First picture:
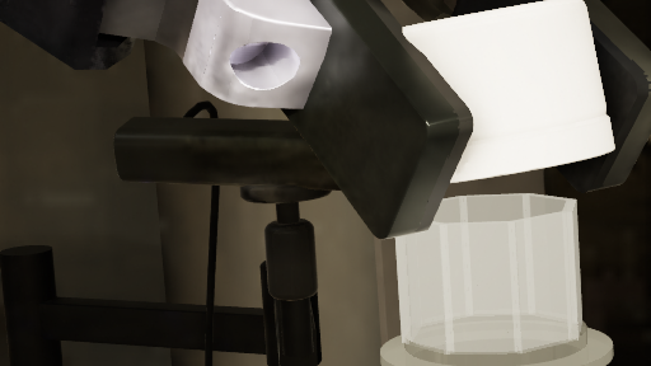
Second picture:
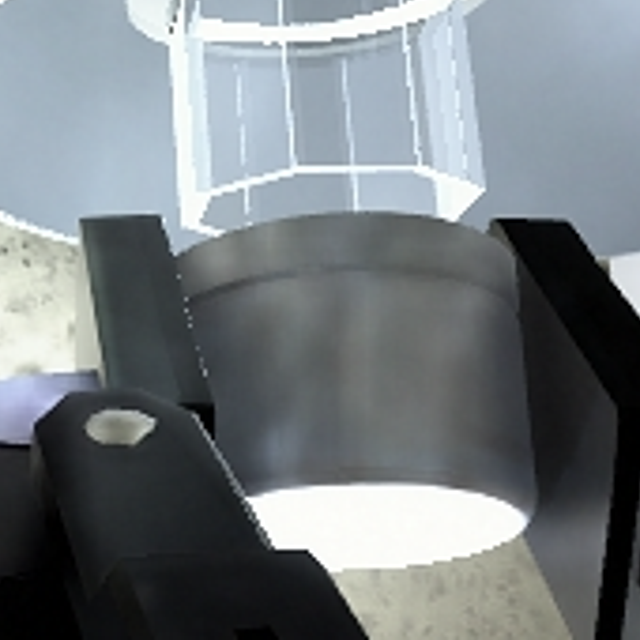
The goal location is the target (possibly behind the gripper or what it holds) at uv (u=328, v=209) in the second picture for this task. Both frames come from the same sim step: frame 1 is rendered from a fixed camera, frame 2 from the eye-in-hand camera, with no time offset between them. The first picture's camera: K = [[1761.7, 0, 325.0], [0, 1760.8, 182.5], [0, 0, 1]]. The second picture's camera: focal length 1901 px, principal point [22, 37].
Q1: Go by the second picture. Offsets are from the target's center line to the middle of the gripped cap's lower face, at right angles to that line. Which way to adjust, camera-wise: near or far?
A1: Near.
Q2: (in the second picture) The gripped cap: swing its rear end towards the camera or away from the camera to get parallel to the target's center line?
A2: away
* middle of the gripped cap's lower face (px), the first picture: [501, 169]
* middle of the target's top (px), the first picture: [485, 207]
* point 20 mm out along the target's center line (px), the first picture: [478, 65]
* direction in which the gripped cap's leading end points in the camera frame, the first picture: [0.17, 0.98, 0.04]
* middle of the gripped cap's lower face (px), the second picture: [330, 282]
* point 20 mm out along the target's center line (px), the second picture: [348, 443]
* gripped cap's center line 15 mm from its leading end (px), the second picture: [345, 450]
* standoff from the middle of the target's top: 5.6 mm
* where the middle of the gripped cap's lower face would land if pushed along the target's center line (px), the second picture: [324, 219]
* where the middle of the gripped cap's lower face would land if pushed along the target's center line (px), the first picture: [503, 210]
